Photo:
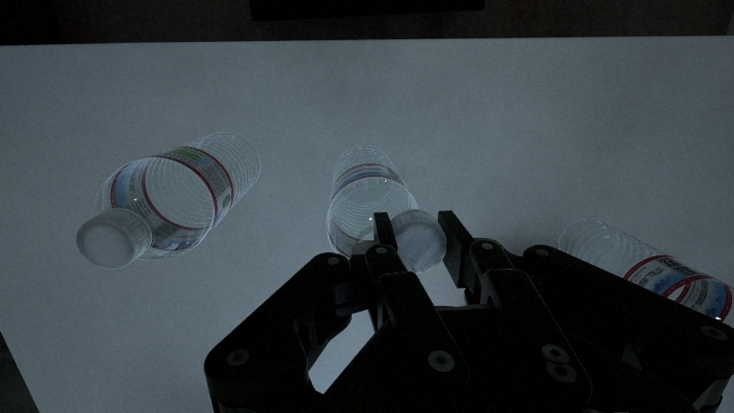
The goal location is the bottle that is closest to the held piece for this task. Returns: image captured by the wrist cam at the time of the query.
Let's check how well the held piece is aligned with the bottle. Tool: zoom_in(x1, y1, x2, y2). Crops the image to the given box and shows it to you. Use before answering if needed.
zoom_in(290, 130, 470, 310)
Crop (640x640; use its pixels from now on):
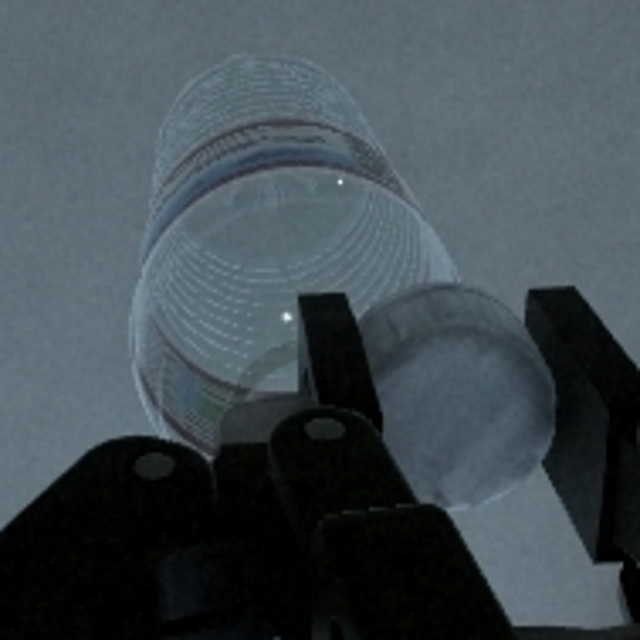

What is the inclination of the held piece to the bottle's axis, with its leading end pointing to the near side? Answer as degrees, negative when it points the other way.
1

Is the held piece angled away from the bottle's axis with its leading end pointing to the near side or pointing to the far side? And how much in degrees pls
Near side, 1 deg

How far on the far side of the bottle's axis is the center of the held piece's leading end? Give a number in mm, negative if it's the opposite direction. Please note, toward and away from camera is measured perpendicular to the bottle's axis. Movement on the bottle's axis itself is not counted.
-11.8

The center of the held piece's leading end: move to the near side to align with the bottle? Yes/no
No

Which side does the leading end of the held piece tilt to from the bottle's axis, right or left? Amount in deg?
0 deg

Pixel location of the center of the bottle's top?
(316, 426)

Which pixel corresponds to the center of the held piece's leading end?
(436, 374)

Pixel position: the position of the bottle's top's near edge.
(290, 344)

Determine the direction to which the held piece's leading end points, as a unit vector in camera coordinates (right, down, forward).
[-0.05, -0.35, 0.93]

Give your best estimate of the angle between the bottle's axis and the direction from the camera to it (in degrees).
27 deg

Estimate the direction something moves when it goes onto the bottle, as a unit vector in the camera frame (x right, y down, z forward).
[-0.06, -0.34, 0.94]

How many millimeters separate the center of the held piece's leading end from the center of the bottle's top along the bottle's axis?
18.4 mm

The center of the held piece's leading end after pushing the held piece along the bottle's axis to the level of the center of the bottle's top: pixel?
(415, 325)

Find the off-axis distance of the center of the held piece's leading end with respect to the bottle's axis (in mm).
22.9 mm
